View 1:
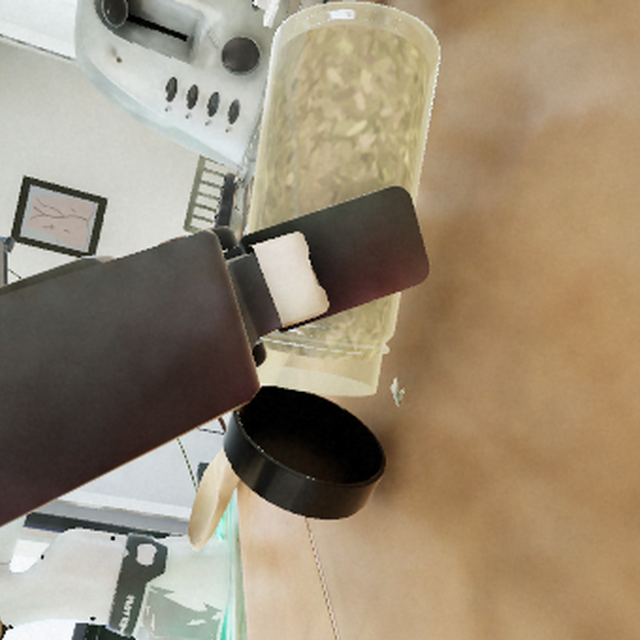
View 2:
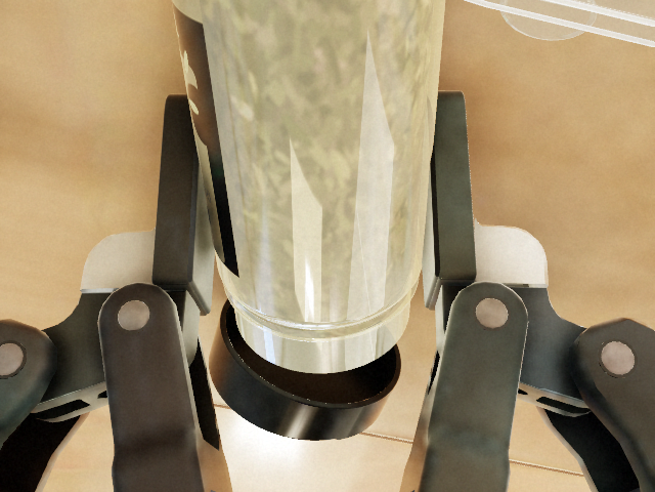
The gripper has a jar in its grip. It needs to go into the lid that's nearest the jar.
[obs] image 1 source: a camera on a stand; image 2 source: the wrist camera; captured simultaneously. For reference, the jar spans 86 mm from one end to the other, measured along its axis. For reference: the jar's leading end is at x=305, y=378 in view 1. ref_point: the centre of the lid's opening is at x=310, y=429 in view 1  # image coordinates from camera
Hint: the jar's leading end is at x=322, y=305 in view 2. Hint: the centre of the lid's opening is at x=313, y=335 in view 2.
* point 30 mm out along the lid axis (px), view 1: x=351, y=335
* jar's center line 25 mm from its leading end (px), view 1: x=319, y=286
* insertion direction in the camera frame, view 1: [-0.31, 0.87, 0.38]
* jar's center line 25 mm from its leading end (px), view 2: x=318, y=214
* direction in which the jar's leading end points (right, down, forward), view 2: [0.03, 0.77, 0.64]
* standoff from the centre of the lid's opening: 13.8 mm
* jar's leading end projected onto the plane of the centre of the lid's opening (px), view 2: x=304, y=351
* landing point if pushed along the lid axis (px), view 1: x=288, y=420
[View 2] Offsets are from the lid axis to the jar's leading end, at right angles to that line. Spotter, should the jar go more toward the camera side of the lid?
No
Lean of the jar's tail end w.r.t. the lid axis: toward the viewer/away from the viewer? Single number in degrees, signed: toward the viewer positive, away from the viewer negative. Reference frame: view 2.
+12
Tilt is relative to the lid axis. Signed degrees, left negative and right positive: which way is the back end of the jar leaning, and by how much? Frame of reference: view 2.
-17°
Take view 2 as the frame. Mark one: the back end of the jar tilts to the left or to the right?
left
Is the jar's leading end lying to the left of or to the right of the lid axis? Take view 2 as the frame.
left
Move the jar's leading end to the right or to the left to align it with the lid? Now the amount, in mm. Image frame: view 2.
right, 0.6 mm
